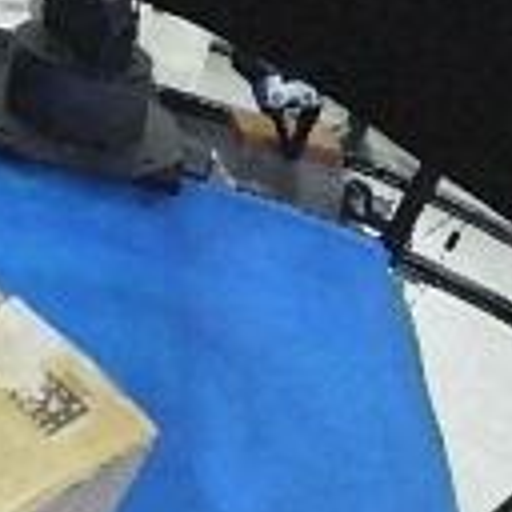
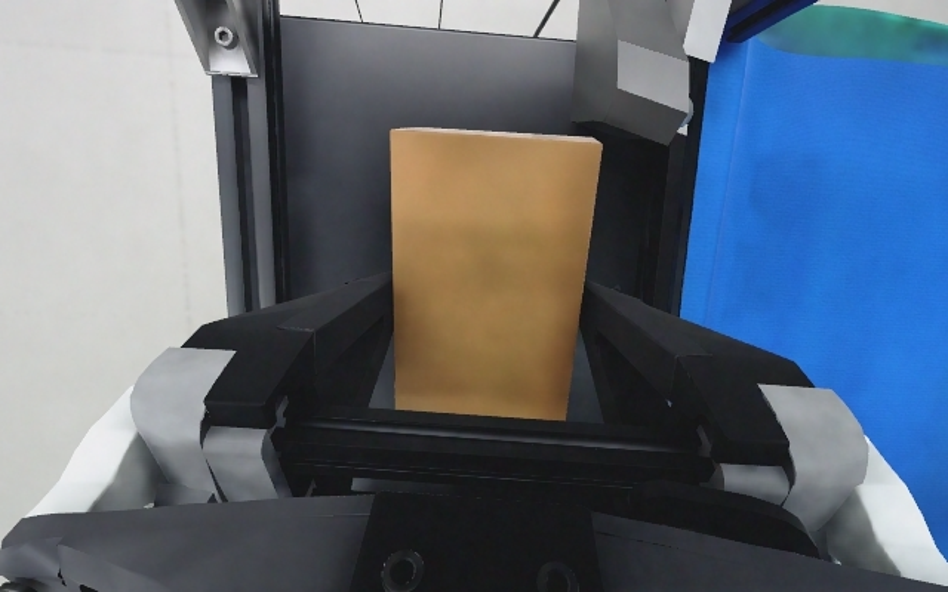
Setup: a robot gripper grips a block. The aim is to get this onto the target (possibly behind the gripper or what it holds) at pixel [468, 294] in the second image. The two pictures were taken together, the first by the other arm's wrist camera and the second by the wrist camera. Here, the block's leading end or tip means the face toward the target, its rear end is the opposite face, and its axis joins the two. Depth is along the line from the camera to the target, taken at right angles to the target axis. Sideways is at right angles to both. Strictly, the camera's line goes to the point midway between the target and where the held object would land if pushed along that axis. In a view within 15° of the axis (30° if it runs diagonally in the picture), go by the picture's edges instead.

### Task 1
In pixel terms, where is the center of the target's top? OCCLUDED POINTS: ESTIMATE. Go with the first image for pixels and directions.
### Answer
(260, 170)
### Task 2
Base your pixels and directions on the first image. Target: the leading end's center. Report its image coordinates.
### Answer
(284, 153)
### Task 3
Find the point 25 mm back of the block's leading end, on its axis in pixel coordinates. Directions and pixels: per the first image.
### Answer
(287, 131)
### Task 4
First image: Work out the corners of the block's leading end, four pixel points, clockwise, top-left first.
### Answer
(229, 131), (324, 150), (340, 177), (241, 156)
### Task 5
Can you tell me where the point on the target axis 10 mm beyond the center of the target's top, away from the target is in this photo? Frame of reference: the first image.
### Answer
(262, 162)
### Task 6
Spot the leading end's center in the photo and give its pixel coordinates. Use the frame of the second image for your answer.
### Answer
(493, 275)
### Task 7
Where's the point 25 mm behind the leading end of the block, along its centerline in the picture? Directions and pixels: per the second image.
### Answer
(493, 298)
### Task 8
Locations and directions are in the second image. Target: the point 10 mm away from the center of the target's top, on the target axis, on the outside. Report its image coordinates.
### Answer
(470, 299)
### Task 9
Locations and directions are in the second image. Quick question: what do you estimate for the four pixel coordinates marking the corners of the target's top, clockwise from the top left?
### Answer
(279, 13), (663, 41), (612, 508), (300, 514)
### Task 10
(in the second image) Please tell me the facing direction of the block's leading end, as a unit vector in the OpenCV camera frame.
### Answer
[0.05, -0.35, 0.94]
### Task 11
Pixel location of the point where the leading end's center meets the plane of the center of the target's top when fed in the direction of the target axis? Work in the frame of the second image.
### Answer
(484, 264)
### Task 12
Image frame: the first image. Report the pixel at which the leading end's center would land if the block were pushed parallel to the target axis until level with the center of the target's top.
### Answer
(274, 178)
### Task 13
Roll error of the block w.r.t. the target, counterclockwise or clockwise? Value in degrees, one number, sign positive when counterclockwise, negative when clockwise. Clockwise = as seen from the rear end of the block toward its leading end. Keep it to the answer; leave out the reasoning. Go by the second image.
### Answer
-1
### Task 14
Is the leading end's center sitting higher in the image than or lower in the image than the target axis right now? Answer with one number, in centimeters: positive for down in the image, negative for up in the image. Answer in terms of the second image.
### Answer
-1.4
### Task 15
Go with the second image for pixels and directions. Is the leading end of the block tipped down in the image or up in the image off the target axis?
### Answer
up
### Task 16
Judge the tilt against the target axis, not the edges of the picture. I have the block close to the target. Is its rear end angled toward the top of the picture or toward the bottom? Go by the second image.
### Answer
Bottom
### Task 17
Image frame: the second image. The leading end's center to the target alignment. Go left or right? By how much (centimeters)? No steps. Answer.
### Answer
left, 0.7 cm
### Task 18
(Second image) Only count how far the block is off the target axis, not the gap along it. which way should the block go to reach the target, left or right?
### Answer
left
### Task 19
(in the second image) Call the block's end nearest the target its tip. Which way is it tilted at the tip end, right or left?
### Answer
right
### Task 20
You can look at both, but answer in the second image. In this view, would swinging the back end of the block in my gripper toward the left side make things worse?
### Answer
Yes
